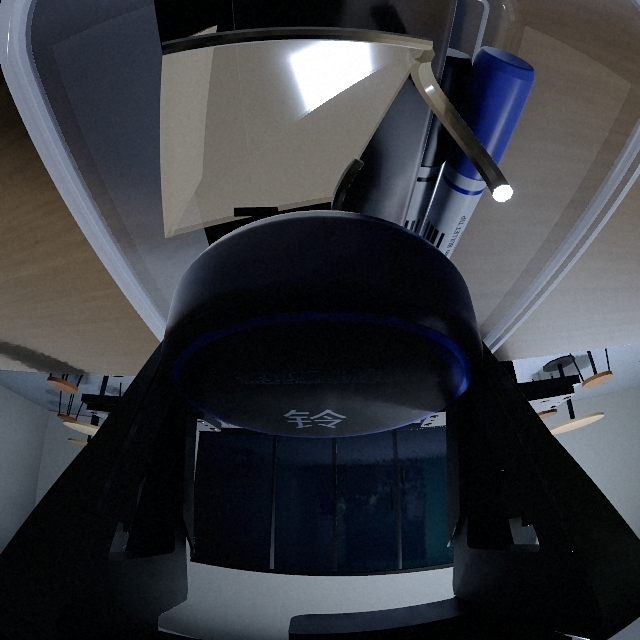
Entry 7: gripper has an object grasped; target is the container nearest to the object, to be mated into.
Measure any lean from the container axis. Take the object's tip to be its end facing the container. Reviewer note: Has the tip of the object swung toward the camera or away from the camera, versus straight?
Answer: The tip has swung 3° away from the camera.
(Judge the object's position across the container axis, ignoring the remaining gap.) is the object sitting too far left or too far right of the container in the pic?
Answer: too far left
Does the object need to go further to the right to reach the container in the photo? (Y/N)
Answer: Y
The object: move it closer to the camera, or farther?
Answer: Farther
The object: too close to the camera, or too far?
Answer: Too close
